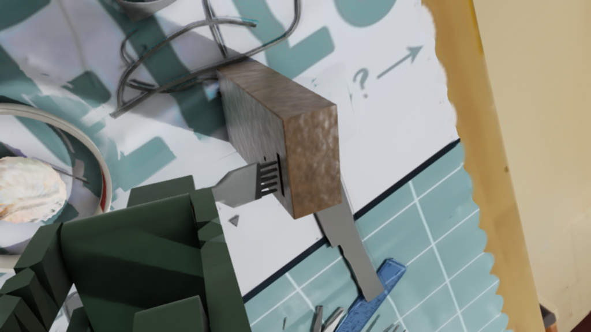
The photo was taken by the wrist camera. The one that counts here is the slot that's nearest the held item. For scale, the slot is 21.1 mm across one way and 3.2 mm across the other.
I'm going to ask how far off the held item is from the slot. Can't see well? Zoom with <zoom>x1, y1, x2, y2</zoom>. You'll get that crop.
<zoom>180, 110, 300, 230</zoom>
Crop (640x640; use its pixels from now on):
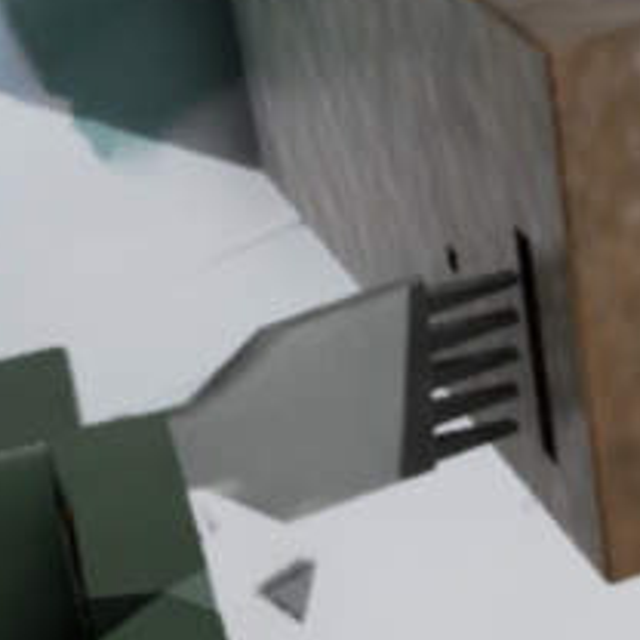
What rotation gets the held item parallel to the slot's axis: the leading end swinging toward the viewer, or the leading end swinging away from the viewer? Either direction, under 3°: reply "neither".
neither
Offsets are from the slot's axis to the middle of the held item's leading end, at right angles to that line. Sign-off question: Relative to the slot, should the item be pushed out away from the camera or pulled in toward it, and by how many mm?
In toward the camera, 3.1 mm
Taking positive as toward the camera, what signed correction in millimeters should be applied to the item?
+3.1 mm
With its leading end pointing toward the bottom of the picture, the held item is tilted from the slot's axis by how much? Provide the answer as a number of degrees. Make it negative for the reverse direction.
0
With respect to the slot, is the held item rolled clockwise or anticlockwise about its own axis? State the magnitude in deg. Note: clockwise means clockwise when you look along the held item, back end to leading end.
Clockwise, 8°
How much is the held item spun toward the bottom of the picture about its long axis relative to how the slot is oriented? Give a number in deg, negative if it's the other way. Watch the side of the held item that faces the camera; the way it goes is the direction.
8
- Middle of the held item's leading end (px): [520, 350]
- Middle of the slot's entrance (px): [536, 349]
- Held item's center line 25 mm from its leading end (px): [224, 440]
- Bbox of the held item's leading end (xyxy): [512, 267, 526, 429]
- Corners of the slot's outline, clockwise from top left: [513, 224], [529, 239], [558, 469], [543, 451]
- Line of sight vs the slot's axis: 73°
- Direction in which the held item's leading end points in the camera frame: [0.90, -0.27, 0.35]
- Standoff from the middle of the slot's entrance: 0.5 mm
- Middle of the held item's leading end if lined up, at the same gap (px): [531, 350]
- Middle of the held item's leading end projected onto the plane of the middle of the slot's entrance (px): [525, 348]
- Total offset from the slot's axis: 3.1 mm
